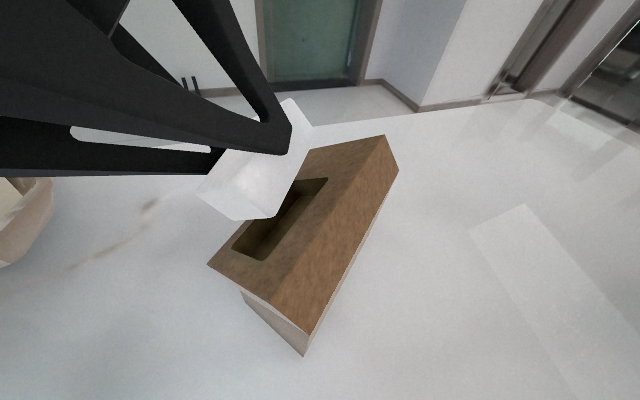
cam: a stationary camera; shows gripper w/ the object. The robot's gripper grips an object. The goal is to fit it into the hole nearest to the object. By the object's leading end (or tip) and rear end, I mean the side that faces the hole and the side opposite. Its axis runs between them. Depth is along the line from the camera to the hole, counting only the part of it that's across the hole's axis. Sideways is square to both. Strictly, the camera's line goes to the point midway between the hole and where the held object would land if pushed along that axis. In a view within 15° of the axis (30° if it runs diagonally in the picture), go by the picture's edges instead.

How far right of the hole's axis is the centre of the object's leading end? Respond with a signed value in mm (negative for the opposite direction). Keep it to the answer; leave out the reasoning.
10.5

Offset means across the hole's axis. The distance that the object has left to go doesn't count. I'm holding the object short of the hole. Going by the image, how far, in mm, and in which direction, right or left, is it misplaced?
10.5 mm, right

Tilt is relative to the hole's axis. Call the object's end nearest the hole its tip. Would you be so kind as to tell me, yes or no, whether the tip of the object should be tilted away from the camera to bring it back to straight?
No

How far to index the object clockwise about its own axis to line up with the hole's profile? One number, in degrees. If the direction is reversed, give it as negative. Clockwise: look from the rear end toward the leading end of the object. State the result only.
10

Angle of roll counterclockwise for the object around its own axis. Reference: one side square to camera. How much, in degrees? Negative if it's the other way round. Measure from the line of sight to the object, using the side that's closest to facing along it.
36

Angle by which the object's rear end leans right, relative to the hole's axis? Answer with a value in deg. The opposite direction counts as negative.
-7

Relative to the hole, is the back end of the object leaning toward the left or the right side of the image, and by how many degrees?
Toward the left side, 7 degrees

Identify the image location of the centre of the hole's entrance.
(280, 212)

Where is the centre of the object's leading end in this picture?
(277, 176)

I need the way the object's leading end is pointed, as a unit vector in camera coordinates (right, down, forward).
[0.54, 0.59, 0.59]

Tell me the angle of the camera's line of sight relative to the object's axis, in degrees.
65°

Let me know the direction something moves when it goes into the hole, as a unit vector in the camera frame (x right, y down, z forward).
[0.49, 0.71, 0.51]

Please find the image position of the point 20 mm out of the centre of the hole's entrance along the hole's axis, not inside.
(257, 185)

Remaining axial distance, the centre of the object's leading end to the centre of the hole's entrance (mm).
17.6 mm

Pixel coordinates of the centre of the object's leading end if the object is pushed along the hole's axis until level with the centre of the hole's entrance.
(295, 200)

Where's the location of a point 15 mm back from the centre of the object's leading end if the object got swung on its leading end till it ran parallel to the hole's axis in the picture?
(258, 152)
